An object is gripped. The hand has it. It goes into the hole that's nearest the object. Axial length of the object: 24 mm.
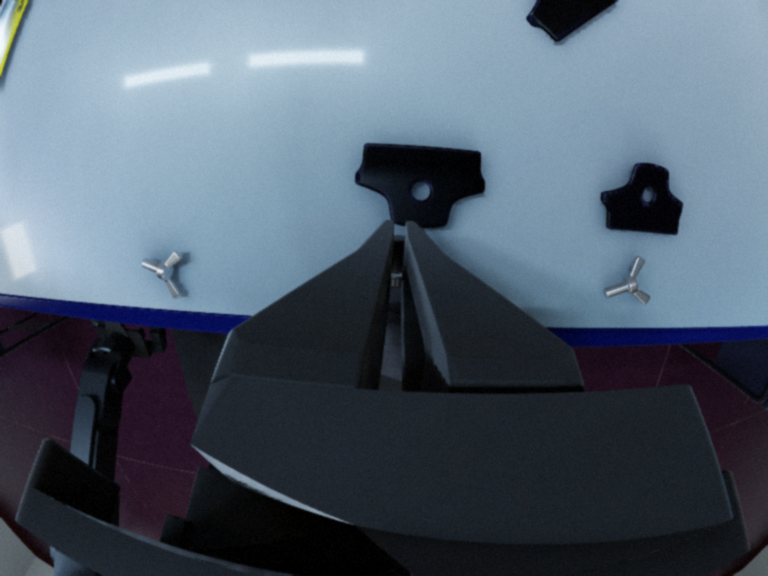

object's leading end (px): (394, 299)
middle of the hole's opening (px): (412, 309)
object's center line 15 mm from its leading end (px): (396, 262)
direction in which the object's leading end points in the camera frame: [-0.04, 0.82, 0.57]
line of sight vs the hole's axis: 50°
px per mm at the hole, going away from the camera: 1.9
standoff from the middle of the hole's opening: 1 mm
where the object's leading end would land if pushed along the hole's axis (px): (394, 301)
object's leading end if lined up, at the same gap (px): (412, 307)

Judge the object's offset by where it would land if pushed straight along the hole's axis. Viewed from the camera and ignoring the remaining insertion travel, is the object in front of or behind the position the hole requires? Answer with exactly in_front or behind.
behind

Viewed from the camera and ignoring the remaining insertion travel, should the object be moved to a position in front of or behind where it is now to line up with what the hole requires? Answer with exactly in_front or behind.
in_front

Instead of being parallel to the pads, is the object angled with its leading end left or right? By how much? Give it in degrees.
0°
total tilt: 3°
